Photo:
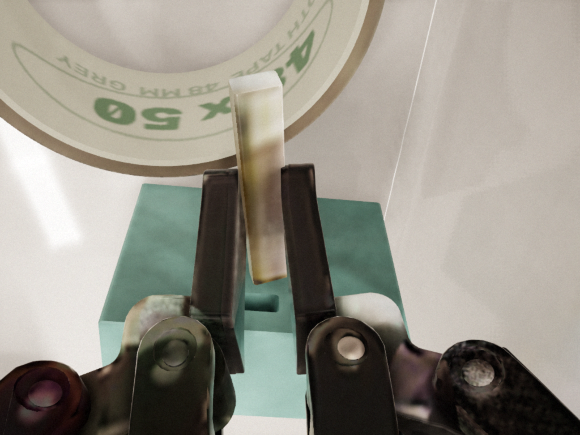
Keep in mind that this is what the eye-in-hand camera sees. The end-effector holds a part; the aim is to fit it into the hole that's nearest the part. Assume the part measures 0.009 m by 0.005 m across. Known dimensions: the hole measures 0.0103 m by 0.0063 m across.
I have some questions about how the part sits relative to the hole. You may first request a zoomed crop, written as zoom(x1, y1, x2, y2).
zoom(160, 130, 380, 350)
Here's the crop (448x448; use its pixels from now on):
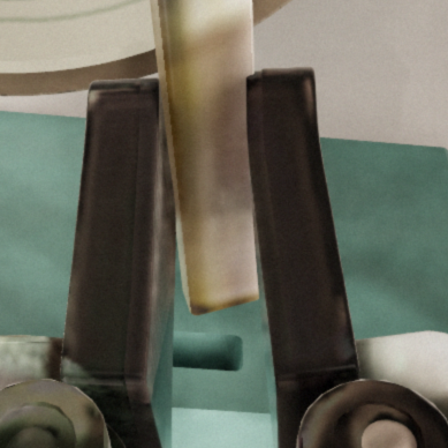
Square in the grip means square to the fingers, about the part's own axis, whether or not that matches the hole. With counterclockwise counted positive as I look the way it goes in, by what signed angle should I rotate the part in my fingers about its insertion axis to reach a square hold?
-15°
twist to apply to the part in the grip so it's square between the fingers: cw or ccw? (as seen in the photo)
cw
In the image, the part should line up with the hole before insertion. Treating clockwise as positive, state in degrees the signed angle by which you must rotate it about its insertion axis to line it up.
+17°
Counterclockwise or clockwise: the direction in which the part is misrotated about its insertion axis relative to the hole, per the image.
counterclockwise
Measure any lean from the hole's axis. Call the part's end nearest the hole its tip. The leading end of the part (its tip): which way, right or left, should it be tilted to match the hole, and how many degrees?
Left, 6°
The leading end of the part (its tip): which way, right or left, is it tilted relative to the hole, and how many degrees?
Right, 6°
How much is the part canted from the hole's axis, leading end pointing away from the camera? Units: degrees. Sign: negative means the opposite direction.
14
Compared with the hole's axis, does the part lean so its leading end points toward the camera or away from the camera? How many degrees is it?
14 degrees away
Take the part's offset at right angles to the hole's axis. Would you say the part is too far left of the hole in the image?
No
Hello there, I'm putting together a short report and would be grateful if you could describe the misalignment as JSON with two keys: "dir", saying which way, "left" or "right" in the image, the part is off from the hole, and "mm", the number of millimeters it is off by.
{"dir": "right", "mm": 1.8}
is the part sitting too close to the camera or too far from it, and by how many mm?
too far from the camera, 3.3 mm
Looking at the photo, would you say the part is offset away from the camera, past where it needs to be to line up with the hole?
Yes
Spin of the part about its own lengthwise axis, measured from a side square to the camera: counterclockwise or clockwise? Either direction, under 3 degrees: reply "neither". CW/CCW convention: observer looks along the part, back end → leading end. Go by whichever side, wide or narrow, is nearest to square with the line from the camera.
Counterclockwise
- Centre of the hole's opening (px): [200, 350]
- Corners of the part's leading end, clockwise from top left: [181, 286], [251, 268], [263, 300], [191, 319]
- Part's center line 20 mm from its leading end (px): [214, 189]
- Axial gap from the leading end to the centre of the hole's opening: 0.67 cm
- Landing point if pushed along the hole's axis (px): [217, 333]
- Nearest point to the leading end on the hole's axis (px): [205, 309]
